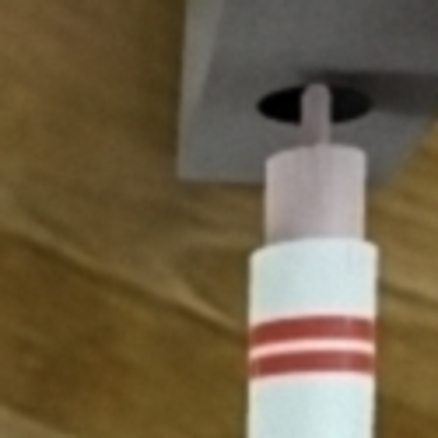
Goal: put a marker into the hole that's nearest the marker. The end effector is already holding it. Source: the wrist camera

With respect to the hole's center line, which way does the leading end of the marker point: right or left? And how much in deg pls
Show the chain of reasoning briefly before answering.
Leading end at (316, 83)
30 mm back along its center line: (311, 369)
If it were straight, that would be at (294, 368)
The difference has a component of 16.6 px right
At about 8.82 px/mm, that's 16.6 / 8.82 = 1.9 mm
Its back end leans asin(1.9 / 30) = 4° that way, so its leading end points left
Answer: Left, 4°
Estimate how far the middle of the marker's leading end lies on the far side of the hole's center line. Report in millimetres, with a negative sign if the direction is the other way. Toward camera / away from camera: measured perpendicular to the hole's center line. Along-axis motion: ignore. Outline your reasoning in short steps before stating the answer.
Leading end at (316, 83), hole at (315, 106)
Gap along the axis ≈ 0.0 mm
Pushed straight in, it lands at (316, 83)
Its miss has a component of 22.5 px to the near side
Scale that way ≈ 3.09 px/mm
Offset = 22.5 / 3.09 = 7.3 mm
Answer: -7.3
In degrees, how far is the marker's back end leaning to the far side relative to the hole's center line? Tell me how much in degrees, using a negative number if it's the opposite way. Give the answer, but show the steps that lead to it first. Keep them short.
If it were straight, the marker would be seen about 72° from end-on
It's seen about 73° from end-on
Its back end leans 73 - 72 = 1° to the far side, so its leading end points to the near side
Answer: 1
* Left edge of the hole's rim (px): (256, 106)
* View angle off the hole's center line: 73°
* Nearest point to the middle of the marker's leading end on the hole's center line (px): (315, 106)
